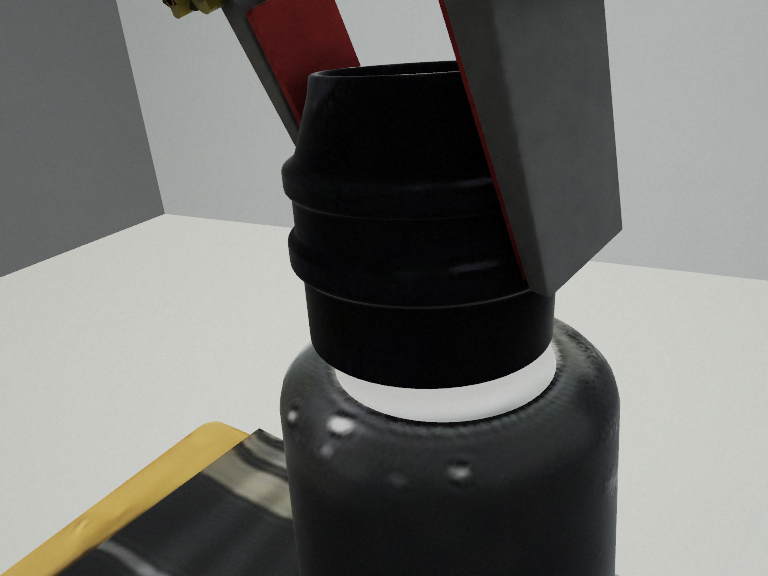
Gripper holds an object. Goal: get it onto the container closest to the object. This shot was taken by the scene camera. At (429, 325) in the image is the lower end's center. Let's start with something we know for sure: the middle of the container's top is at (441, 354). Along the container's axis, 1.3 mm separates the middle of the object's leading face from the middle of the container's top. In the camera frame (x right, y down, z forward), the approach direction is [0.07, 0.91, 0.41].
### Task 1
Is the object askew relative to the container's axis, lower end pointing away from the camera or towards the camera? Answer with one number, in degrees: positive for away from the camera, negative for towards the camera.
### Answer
-1
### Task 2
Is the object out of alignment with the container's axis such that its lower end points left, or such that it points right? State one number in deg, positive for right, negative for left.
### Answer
-1
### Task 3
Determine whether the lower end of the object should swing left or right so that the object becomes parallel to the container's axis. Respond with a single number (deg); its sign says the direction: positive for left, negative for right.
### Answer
-1
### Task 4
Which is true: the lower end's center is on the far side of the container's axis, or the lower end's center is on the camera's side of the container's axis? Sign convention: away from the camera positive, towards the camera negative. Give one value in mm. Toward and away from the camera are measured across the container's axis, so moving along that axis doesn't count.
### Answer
12
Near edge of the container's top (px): (447, 446)
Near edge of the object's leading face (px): (431, 390)
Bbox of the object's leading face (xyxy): [310, 280, 552, 390]
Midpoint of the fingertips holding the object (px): (455, 231)
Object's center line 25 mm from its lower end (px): (426, 229)
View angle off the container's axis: 59°
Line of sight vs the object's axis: 63°
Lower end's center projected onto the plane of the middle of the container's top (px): (430, 329)
